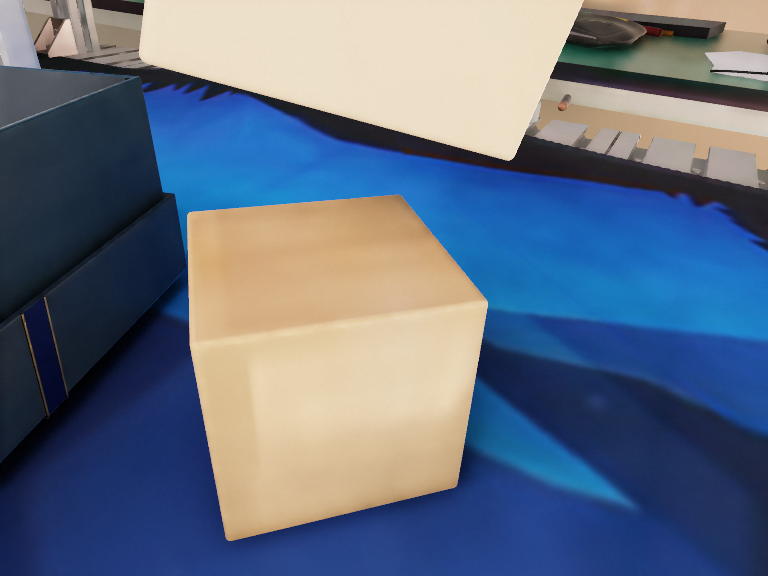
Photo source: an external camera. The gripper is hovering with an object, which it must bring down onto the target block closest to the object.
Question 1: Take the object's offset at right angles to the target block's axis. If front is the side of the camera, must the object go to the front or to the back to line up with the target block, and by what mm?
To the back, 4 mm.
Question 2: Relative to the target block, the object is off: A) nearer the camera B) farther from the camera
A
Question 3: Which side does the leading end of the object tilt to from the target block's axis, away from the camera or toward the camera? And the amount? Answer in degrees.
toward, 3 degrees
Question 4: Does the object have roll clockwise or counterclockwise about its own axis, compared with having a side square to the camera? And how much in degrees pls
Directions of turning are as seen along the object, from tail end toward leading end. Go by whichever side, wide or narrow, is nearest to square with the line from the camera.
counterclockwise, 13 degrees
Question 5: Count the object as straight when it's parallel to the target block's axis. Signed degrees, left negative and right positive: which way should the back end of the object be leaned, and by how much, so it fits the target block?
-17°
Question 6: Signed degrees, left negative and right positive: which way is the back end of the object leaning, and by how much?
+17°
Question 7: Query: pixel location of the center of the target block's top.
x=320, y=250
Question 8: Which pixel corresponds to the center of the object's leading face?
x=315, y=75
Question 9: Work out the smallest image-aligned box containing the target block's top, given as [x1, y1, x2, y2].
[185, 192, 492, 345]
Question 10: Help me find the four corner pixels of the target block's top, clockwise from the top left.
x=185, y=210, x=401, y=192, x=492, y=301, x=188, y=345
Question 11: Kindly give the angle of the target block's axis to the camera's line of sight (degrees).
61 degrees
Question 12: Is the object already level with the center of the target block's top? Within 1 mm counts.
no
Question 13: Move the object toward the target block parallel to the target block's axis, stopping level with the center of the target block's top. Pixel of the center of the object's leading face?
x=320, y=258
